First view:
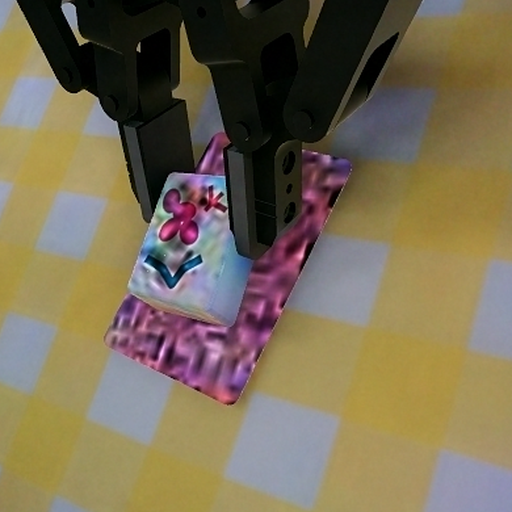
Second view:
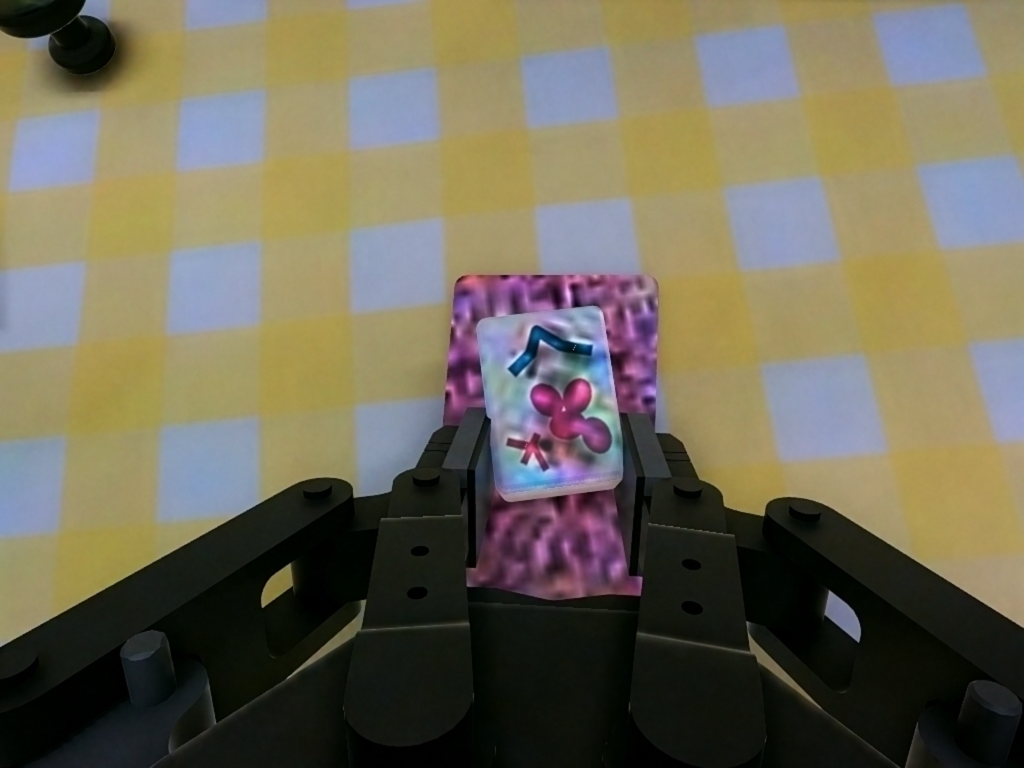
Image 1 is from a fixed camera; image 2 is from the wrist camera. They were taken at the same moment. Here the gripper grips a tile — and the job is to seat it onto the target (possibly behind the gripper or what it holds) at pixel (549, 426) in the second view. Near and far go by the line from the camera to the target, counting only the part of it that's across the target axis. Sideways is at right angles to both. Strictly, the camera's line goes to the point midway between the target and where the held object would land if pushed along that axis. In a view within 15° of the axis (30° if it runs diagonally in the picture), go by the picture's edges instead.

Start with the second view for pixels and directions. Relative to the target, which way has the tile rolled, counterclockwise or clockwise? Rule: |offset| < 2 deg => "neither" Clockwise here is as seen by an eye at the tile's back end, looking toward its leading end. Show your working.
Across its leading end, its midline runs from (491, 421) to (607, 407)
Matched to the target, that would run from (491, 412) to (608, 417)
So it's rolled about 9° counterclockwise
Answer: Counterclockwise
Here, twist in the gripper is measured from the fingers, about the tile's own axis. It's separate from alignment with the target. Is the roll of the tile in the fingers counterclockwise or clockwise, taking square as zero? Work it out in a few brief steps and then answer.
Across its leading end, its midline runs from (491, 421) to (607, 407)
Square in the fingers, that would run from (491, 412) to (608, 416)
So it's rolled about 9° counterclockwise
Answer: Counterclockwise
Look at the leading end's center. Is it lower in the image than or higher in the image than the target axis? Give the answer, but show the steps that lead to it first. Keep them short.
Leading end at (549, 414), target at (549, 426)
Gap along the axis ≈ 3.5 mm
Pushed straight on, it lands at (549, 417)
Its miss has a component of 8.9 px up in the image
Scale that way ≈ 3.69 px/mm
Offset = 8.9 / 3.69 = 2.4 mm
Answer: Higher
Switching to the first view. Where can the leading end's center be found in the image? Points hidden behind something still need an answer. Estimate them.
(213, 259)
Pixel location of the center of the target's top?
(221, 256)
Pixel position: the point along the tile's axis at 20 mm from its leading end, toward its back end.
(186, 235)
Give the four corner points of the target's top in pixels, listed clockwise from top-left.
(212, 127), (356, 161), (232, 413), (100, 342)
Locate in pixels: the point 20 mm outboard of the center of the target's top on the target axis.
(195, 233)
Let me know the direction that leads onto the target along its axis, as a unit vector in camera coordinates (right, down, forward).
[0.47, 0.33, 0.82]
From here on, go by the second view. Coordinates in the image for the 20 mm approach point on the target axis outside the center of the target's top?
(548, 409)
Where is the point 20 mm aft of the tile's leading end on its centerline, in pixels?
(549, 395)
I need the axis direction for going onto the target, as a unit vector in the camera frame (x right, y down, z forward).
[0.06, 0.26, 0.96]
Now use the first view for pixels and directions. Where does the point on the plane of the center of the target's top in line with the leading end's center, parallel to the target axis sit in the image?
(218, 263)
